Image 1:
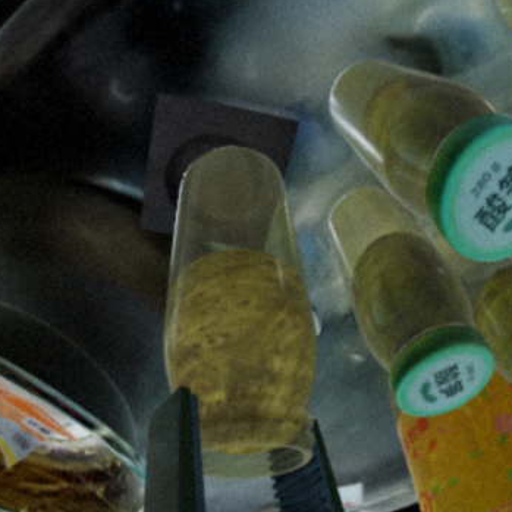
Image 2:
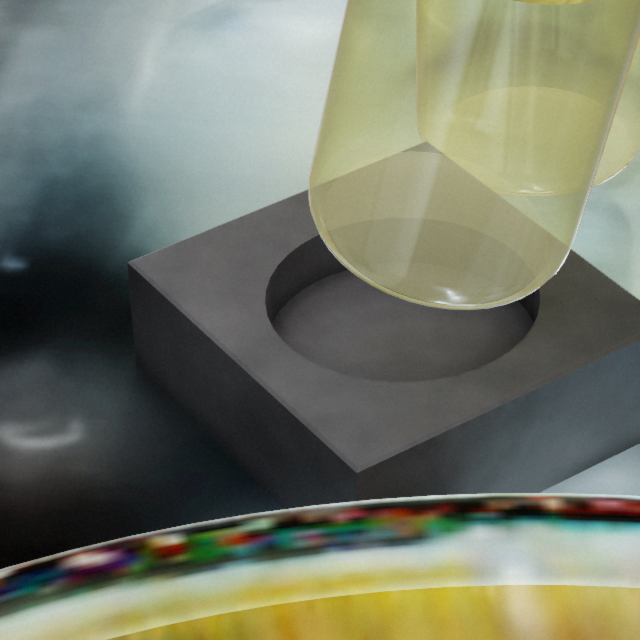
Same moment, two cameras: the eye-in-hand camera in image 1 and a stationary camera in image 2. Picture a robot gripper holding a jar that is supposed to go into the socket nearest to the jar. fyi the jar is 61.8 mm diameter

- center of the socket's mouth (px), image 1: (213, 181)
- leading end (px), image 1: (232, 187)
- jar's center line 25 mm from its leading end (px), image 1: (233, 212)
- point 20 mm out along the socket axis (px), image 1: (210, 193)
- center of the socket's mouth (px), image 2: (402, 296)
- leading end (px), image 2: (436, 226)
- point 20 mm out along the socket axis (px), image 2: (401, 224)
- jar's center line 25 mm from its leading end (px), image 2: (458, 143)
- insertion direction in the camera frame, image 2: [0.02, 0.80, 0.60]
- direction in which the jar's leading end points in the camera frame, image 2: [-0.17, 0.71, 0.68]
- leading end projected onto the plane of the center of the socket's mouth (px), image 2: (436, 271)
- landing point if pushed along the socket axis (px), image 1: (232, 180)

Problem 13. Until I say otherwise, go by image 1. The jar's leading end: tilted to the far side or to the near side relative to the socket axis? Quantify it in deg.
11.7° to the near side

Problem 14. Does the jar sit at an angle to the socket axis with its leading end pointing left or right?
left

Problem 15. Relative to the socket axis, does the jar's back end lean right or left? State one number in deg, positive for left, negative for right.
-4.8

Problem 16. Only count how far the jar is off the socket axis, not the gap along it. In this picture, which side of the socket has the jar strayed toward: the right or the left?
It has strayed toward the right.

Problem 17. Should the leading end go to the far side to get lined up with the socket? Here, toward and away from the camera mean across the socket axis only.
yes

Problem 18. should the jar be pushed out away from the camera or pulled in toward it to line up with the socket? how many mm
pushed out away from the camera, 2.5 mm

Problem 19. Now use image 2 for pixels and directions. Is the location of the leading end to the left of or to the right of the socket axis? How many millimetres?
7.8 mm right

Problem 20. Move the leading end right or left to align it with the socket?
left
